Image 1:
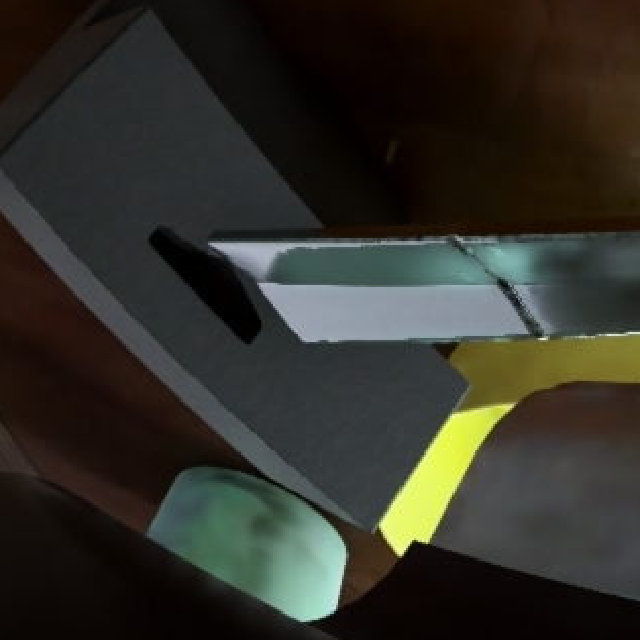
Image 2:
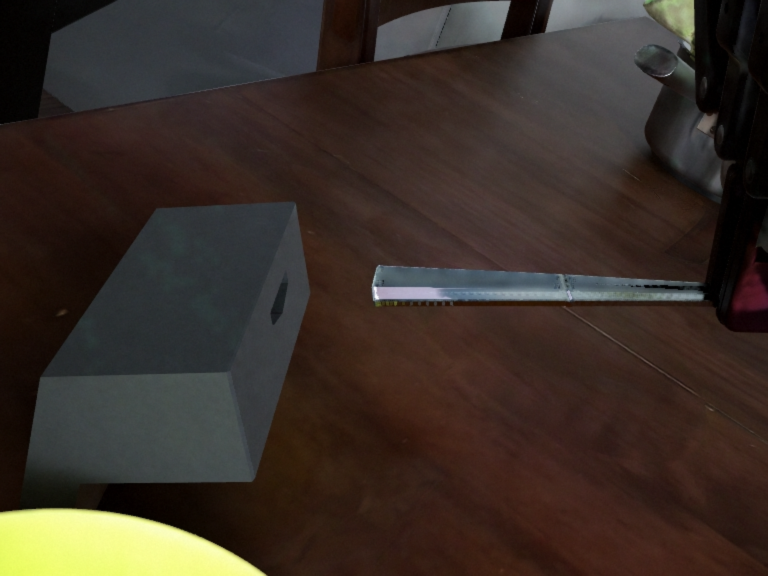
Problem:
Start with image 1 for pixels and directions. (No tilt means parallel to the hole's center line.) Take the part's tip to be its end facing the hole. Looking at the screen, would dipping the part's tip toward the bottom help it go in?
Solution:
No

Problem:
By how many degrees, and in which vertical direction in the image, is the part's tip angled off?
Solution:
5.7° down

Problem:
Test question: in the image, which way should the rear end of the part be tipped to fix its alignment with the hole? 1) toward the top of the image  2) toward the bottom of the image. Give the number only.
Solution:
2

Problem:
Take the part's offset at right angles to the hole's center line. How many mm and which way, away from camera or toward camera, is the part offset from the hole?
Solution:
3.3 mm toward the camera.
